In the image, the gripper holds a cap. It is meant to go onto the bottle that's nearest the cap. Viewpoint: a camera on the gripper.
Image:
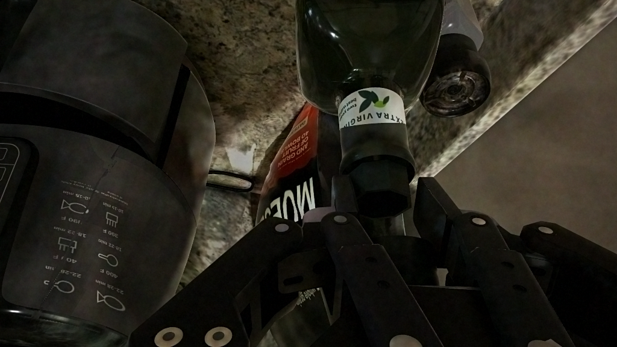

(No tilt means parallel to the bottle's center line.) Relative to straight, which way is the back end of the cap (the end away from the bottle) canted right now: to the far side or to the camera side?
Far side
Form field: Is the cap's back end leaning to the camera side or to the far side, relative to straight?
The back end leans 4° to the far side.
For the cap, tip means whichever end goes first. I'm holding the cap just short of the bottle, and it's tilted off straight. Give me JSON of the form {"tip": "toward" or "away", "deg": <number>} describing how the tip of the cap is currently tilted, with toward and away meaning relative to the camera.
{"tip": "toward", "deg": 4}
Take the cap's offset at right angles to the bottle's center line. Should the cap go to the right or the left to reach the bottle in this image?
The left
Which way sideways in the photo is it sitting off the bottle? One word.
right
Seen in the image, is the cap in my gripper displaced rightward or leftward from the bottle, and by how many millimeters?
Rightward, 1.8 mm
